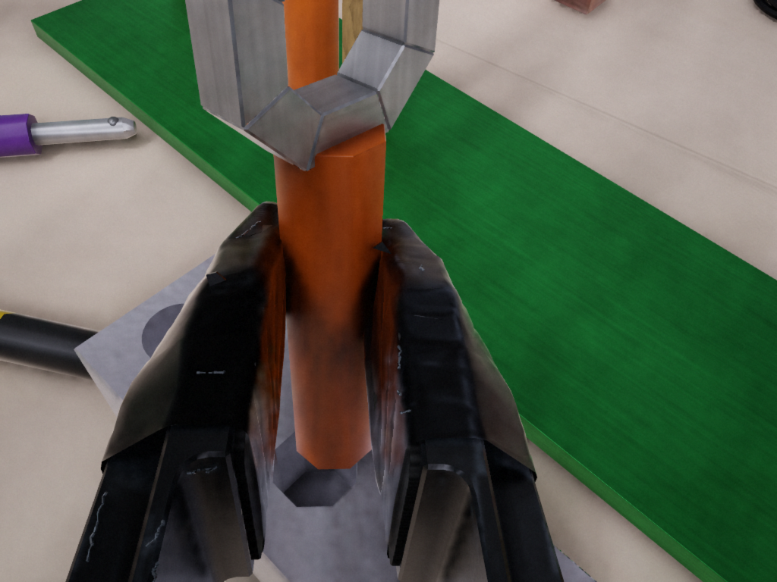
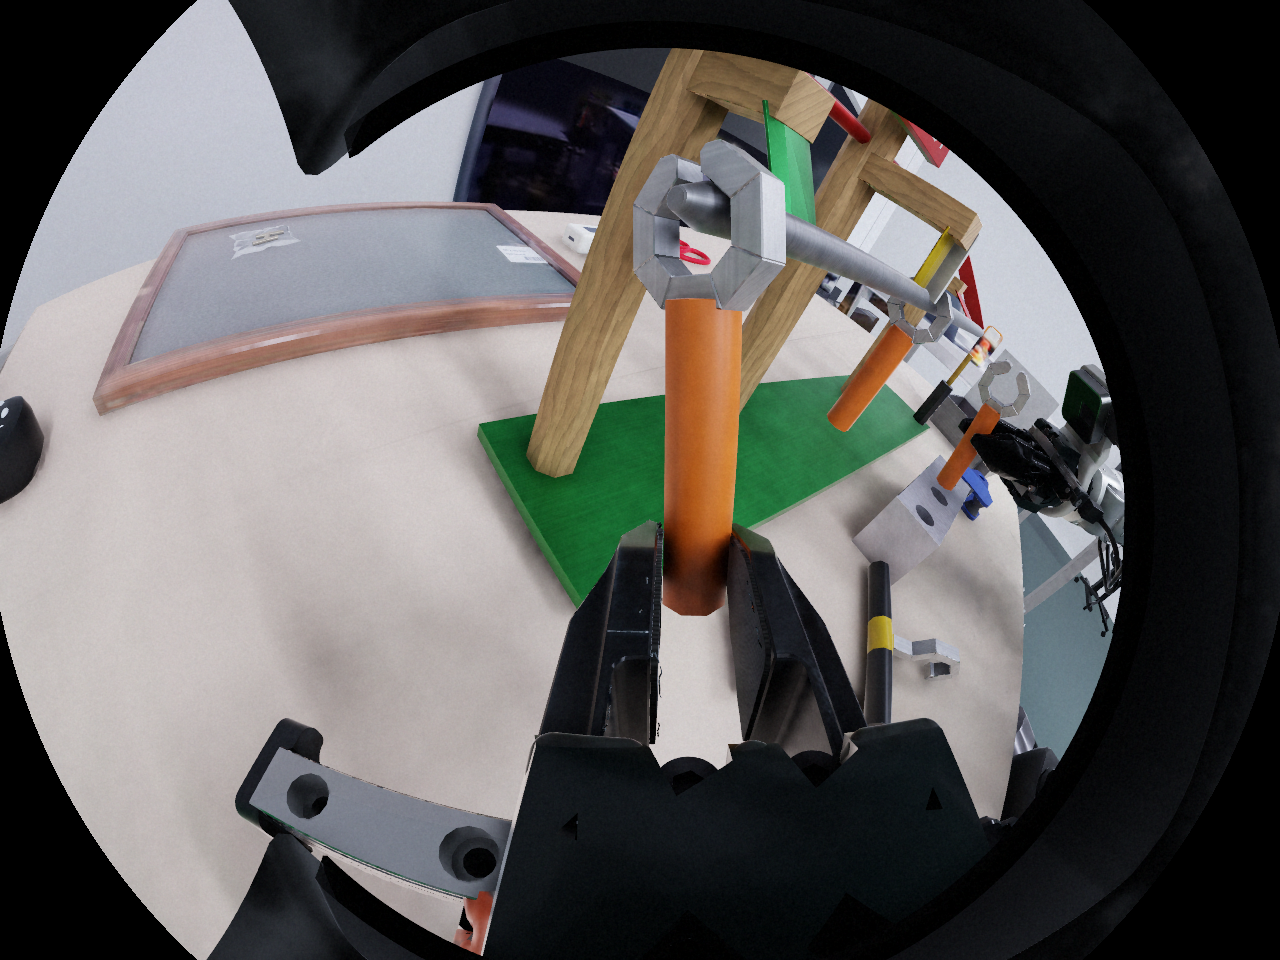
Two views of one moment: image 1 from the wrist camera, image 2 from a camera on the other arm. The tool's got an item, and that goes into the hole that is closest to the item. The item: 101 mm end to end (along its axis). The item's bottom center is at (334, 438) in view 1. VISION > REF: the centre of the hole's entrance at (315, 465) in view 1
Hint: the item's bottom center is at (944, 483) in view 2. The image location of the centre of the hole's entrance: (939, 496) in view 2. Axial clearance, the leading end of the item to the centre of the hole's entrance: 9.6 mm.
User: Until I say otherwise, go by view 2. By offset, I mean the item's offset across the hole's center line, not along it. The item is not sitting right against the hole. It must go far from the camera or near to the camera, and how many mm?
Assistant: Near to the camera, by 1 mm.

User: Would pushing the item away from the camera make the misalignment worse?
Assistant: Yes

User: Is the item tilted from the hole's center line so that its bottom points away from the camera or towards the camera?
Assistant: away

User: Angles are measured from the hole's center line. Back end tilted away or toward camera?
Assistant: toward

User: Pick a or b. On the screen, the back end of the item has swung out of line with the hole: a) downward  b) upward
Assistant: b

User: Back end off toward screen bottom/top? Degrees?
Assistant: Toward screen top, 9°

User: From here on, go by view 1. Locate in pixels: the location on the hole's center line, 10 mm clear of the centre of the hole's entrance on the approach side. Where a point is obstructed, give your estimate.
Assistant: (314, 446)

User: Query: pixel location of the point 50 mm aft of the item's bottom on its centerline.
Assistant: (331, 241)

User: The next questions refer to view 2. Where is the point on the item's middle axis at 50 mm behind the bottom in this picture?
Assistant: (980, 429)

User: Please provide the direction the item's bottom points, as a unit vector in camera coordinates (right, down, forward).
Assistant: [-0.14, 0.72, 0.68]

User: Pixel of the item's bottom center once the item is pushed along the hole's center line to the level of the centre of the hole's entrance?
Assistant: (936, 491)

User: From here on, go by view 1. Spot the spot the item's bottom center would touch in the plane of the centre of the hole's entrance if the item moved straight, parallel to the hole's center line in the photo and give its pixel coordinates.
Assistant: (334, 456)
